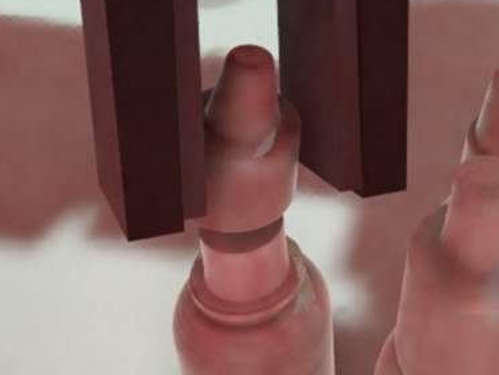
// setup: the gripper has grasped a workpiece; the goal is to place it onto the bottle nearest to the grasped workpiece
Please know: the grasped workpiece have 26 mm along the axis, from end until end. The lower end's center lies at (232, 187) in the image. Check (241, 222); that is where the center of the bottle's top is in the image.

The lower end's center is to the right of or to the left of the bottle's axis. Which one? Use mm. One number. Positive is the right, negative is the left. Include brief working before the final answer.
Lower end at (232, 187), bottle at (241, 222)
Gap along the axis ≈ 5.5 mm
Pushed straight on, it lands at (236, 213)
Its miss has a component of 4.0 px to the left
Scale that way ≈ 6.69 px/mm
Offset = 4.0 / 6.69 = 0.6 mm
Final answer: -0.6

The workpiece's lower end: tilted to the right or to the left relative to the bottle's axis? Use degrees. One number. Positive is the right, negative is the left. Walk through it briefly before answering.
Lower end at (232, 187)
20 mm back along its center line: (246, 87)
If it were straight, that would be at (219, 84)
The difference has a component of 26.7 px to the right
At about 7.3 px/mm, that's 26.7 / 7.3 = 3.7 mm
Its tail end leans asin(3.7 / 20) = 11° that way, so its lower end points to the left
Final answer: -11

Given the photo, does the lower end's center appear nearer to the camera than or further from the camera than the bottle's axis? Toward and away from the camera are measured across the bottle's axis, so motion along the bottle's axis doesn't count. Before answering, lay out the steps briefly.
Lower end at (232, 187), bottle at (241, 222)
Gap along the axis ≈ 5.5 mm
Pushed straight on, it lands at (236, 213)
Its miss has a component of 9.8 px further from the camera
Scale that way ≈ 4.57 px/mm
Offset = 9.8 / 4.57 = 2.1 mm
Final answer: further

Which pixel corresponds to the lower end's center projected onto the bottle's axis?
(238, 196)
